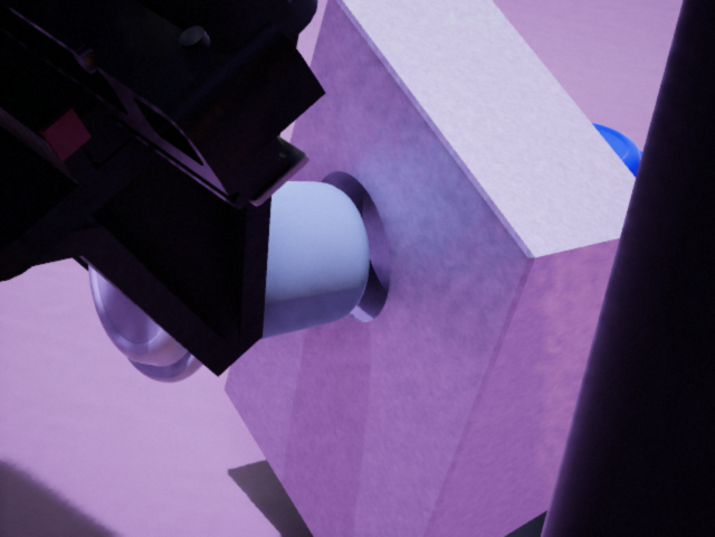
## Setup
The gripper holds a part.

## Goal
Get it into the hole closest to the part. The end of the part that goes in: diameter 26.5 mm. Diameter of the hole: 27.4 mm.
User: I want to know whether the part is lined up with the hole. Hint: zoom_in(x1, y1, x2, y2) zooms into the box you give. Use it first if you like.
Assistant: zoom_in(200, 40, 500, 340)
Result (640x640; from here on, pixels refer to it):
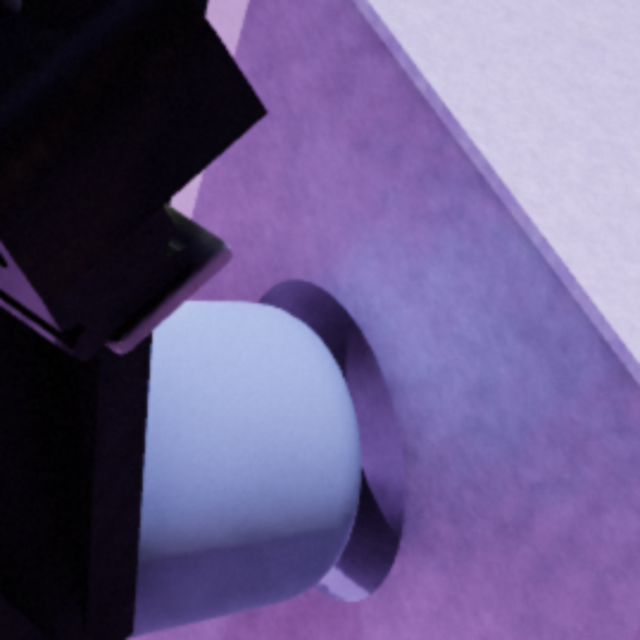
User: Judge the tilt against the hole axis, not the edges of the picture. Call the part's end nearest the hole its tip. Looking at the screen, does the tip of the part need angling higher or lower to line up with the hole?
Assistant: Higher
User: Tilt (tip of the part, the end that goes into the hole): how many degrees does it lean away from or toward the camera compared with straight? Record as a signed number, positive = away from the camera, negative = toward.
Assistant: 8°
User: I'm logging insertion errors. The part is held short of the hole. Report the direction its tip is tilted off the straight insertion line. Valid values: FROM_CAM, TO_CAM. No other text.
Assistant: FROM_CAM
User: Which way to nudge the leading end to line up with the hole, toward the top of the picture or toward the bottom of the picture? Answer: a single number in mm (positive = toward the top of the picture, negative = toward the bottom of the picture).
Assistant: 0
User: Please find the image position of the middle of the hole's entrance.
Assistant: (319, 441)
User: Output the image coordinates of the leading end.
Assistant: (282, 450)
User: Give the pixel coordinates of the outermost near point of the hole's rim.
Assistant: (397, 424)
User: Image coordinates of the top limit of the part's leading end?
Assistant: (261, 305)
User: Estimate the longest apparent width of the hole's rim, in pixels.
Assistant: 328
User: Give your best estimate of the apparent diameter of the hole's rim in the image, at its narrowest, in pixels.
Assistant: 155
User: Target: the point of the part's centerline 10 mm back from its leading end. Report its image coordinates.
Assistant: (183, 461)
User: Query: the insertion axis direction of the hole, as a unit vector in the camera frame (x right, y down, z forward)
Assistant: [0.86, -0.19, 0.48]
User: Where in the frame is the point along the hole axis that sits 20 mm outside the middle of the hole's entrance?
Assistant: (109, 487)
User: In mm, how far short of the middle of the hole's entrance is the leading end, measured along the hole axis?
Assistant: 4 mm
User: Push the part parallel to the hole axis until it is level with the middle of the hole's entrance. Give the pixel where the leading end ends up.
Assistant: (321, 442)
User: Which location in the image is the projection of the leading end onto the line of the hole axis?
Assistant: (280, 449)
